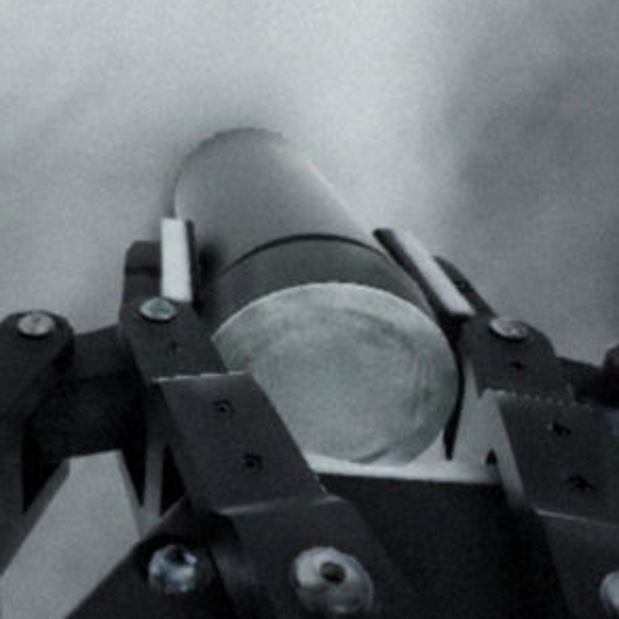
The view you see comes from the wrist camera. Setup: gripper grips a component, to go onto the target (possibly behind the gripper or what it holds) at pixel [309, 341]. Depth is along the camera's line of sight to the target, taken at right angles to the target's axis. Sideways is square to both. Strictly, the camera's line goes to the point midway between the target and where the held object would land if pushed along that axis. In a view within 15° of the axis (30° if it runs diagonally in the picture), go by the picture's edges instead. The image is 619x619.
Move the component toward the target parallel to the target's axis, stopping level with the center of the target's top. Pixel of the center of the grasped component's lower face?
[303, 330]
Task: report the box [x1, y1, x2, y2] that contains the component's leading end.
[189, 240, 432, 433]
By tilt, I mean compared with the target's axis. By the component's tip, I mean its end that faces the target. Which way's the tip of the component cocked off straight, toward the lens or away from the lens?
Toward
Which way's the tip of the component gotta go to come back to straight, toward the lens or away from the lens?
Away
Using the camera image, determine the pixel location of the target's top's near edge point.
[266, 241]
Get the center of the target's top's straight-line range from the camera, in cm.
14.8 cm
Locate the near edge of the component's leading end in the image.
[266, 247]
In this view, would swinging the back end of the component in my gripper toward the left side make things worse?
Yes
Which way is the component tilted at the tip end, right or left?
Right
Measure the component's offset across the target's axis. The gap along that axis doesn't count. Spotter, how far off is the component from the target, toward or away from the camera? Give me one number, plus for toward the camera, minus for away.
+2 mm
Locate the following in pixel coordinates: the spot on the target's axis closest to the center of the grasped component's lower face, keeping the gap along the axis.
[314, 354]
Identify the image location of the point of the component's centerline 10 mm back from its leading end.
[319, 382]
